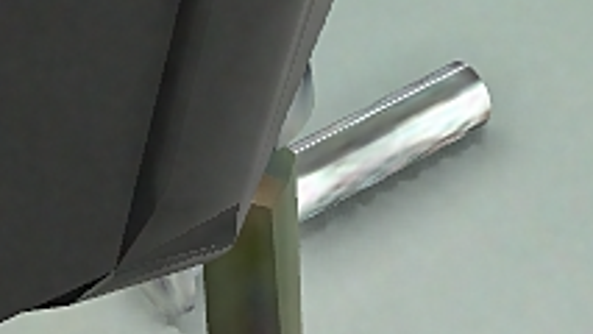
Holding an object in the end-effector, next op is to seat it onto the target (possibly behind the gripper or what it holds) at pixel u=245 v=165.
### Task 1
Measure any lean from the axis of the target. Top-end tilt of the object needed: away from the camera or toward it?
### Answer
The top end needs tilting 5.8° away from the camera.
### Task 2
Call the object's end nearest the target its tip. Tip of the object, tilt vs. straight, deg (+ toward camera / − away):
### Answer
-5.8°
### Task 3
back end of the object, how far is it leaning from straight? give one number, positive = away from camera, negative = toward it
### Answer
-5.8°
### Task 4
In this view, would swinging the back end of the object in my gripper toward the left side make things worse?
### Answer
Yes
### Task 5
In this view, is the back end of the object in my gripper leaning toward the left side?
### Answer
Yes
